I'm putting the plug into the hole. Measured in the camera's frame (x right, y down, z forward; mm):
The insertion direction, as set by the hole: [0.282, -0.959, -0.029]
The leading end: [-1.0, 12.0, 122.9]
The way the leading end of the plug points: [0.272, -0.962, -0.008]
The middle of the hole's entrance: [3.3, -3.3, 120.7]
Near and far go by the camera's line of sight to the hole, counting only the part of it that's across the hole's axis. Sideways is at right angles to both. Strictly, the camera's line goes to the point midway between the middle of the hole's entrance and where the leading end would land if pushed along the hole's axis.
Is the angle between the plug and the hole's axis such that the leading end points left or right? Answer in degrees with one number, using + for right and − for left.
-1
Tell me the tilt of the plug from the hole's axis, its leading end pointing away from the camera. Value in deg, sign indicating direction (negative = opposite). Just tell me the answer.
1
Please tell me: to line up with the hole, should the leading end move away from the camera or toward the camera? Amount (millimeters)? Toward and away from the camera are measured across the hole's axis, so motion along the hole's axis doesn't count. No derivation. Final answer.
1.8 mm toward
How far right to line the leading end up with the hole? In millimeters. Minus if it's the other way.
-0.2
